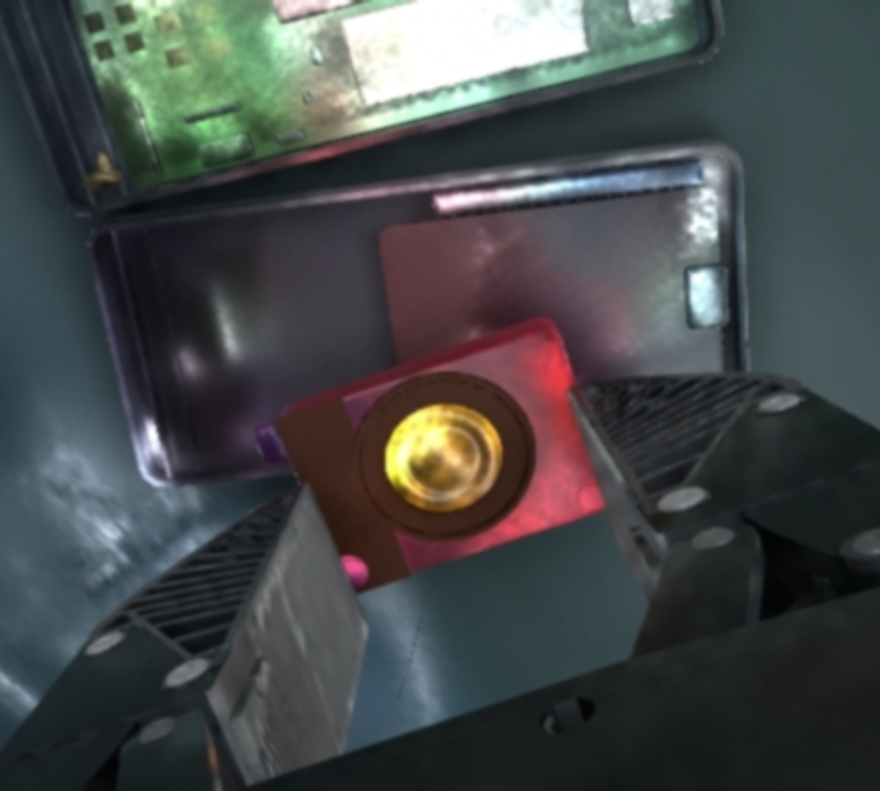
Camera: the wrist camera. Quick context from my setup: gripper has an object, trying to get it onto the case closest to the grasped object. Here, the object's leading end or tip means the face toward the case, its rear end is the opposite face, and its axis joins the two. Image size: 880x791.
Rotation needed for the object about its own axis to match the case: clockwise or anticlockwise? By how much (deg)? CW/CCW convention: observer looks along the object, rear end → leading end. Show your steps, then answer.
Across its leading end, its midline runs from (311, 494) to (580, 404)
Matched to the case, that would run from (304, 469) to (586, 430)
So it's rolled about 12° anticlockwise
Answer: Clockwise, 12 deg
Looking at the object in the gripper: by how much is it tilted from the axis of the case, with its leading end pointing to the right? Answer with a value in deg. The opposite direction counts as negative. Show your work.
Leading end at (444, 450)
10 mm back along its center line: (447, 472)
If it were straight, that would be at (441, 474)
The difference has a component of 4.9 px to the right
At about 6.4 px/mm, that's 4.9 / 6.4 = 0.8 mm
Its rear end leans asin(0.8 / 10) = 5° that way, so its leading end points to the left
Answer: -5
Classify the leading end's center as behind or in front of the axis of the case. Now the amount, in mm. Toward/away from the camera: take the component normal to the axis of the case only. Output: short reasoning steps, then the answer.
Leading end at (444, 450), case at (418, 329)
Gap along the axis ≈ 16.2 mm
Pushed straight on, it lands at (448, 415)
Its miss has a component of 79.9 px away from the viewer
Scale that way ≈ 5.34 px/mm
Offset = 79.9 / 5.34 = 15.0 mm
Answer: Behind, 15.0 mm
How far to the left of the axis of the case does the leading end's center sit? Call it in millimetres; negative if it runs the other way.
-7.8
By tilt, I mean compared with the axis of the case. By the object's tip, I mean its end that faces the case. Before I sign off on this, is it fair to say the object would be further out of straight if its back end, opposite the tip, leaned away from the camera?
No
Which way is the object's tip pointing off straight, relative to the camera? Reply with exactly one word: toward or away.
away
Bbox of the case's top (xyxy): [76, 138, 753, 492]
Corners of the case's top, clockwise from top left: (76, 225), (742, 138), (753, 430), (142, 492)
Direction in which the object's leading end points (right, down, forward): [-0.02, -0.30, 0.95]
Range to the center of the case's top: 18.5 cm
